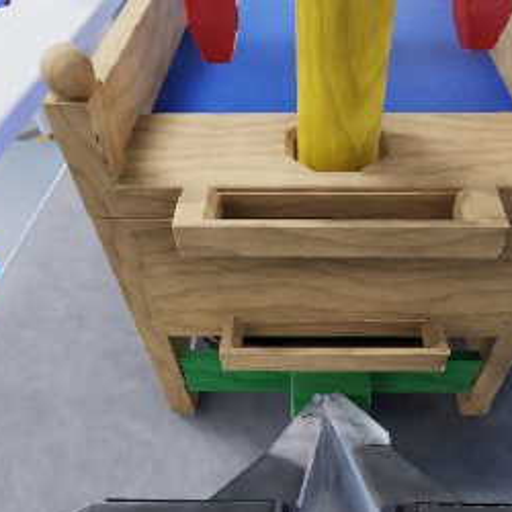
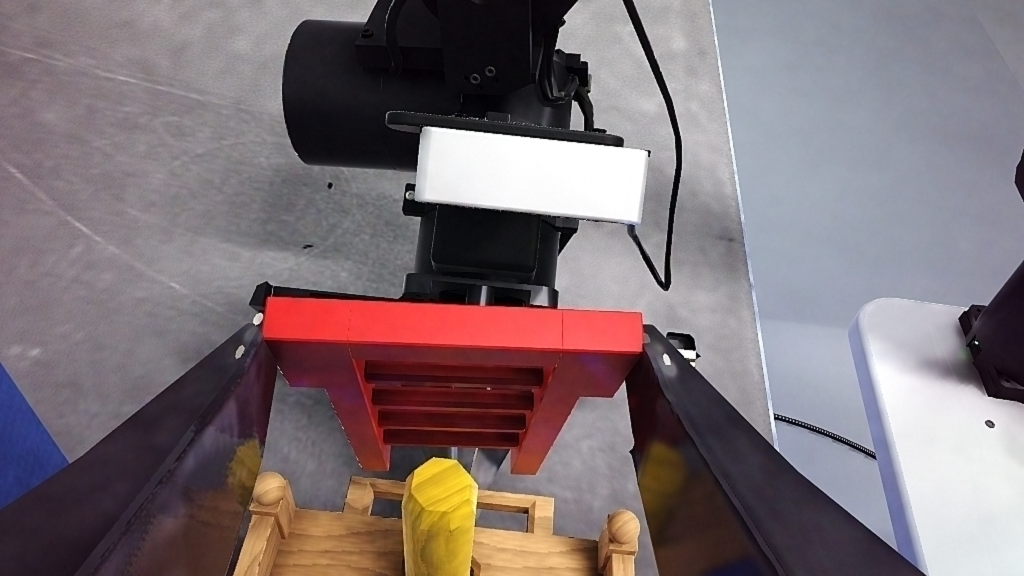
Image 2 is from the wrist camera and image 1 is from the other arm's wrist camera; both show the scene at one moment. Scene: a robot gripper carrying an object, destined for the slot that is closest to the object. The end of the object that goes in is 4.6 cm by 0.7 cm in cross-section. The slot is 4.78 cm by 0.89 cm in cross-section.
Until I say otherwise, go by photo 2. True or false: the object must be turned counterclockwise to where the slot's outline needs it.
False

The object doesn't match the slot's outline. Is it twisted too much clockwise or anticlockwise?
anticlockwise

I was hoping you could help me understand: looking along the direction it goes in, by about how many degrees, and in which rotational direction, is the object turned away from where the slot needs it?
5° counterclockwise

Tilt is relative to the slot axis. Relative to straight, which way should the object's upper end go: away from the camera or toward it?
Its upper end should go away from the camera.

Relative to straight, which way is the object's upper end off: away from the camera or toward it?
Its upper end is off toward the camera.

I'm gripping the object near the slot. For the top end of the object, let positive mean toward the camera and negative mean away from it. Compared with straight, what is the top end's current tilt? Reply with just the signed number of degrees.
18
